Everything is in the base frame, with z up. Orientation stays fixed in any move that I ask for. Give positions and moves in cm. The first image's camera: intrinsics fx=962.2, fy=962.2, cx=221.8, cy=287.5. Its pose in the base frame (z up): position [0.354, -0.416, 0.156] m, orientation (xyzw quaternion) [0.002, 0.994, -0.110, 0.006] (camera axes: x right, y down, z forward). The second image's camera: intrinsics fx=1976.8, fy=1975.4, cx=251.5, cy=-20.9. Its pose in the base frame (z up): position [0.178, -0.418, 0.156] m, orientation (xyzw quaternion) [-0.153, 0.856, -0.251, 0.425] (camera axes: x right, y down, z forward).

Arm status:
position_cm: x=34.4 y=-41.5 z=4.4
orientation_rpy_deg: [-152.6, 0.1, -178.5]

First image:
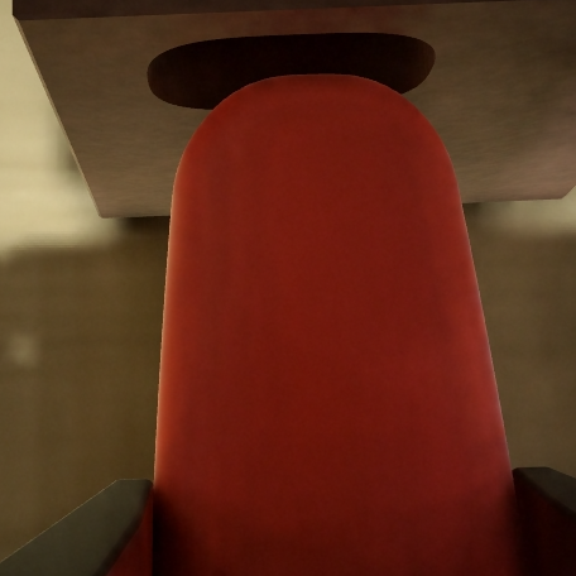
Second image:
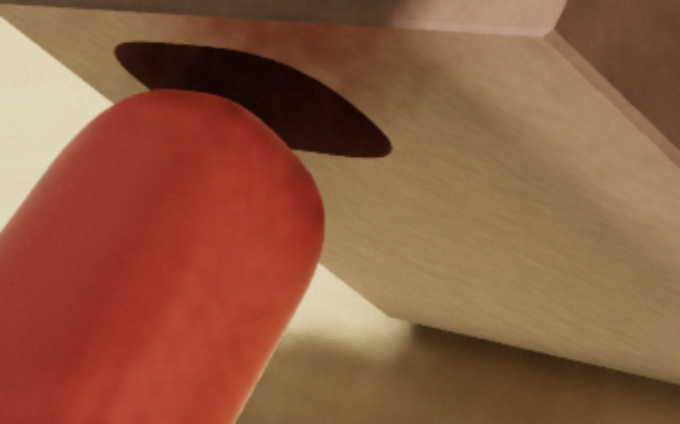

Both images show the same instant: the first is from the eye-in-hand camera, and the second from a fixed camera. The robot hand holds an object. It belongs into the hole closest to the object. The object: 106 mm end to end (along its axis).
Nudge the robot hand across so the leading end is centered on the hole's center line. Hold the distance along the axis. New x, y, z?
x=34.6 y=-41.5 z=4.3
